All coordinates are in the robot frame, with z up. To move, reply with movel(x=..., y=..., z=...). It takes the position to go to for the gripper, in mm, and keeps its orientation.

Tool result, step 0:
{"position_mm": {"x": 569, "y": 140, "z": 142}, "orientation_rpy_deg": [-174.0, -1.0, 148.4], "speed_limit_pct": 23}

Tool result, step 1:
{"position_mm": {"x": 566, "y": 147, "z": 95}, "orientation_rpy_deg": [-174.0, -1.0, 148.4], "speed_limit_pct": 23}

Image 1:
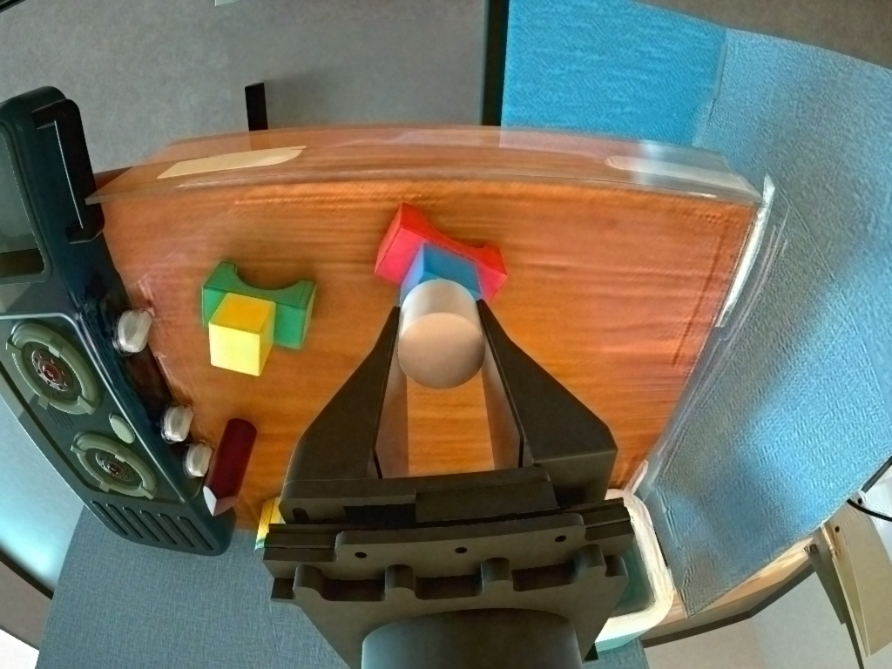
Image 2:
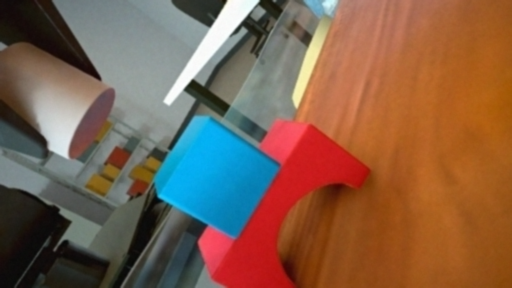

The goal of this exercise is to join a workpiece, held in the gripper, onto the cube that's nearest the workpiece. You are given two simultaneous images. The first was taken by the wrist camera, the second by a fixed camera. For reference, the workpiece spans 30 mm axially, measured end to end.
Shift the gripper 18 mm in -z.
movel(x=566, y=147, z=77)
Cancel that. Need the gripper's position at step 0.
{"x": 569, "y": 140, "z": 142}
